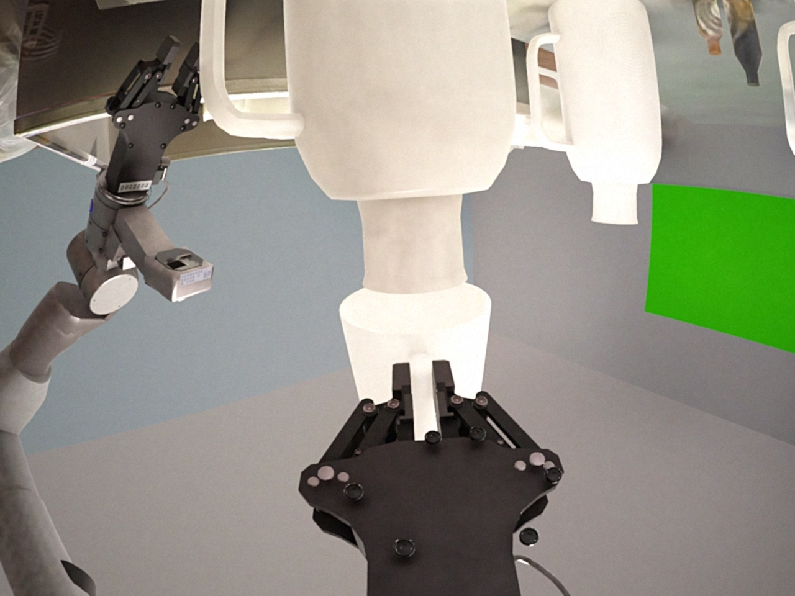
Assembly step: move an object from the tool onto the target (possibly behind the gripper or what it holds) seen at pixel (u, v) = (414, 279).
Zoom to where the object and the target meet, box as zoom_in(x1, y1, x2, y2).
zoom_in(250, 200, 510, 460)
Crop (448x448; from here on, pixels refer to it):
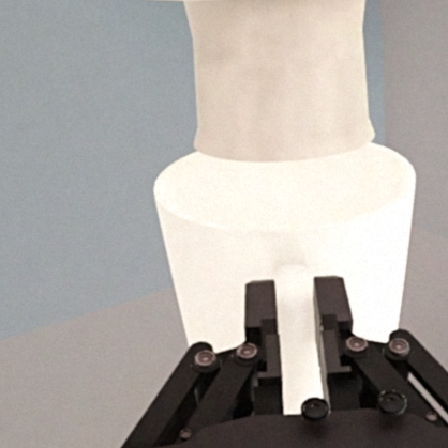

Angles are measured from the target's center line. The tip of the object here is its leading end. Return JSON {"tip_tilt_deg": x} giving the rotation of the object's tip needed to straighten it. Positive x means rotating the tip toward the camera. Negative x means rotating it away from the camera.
{"tip_tilt_deg": -4}

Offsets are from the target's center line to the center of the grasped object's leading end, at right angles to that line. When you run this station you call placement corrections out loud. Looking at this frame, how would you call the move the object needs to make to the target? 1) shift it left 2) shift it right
2
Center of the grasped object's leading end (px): (284, 174)
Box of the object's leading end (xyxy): [154, 134, 414, 231]
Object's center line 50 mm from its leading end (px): (290, 296)
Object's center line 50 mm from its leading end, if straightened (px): (291, 300)
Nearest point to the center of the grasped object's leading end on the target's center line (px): (286, 174)
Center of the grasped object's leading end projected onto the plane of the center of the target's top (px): (281, 136)
